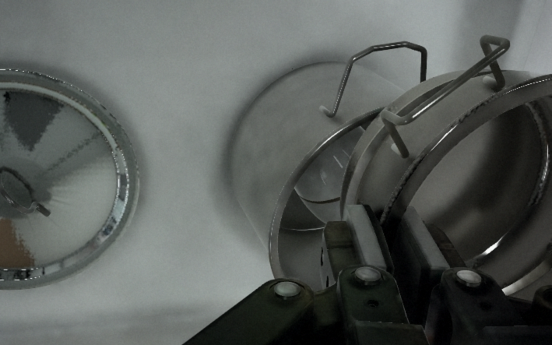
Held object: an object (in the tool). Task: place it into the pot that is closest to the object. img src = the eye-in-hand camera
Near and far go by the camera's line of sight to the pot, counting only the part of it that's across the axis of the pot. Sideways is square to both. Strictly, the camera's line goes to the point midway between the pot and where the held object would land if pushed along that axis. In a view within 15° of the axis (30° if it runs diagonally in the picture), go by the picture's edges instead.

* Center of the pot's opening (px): (389, 224)
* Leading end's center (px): (445, 181)
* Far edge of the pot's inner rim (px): (451, 275)
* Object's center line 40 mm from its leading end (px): (517, 237)
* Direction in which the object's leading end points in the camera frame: [-0.23, -0.42, 0.88]
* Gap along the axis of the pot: 10 mm
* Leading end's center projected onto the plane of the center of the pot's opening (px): (430, 170)
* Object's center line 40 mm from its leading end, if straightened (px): (523, 241)

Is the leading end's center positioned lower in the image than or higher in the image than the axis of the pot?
Higher

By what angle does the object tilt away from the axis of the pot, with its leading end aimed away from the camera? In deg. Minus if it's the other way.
4.6
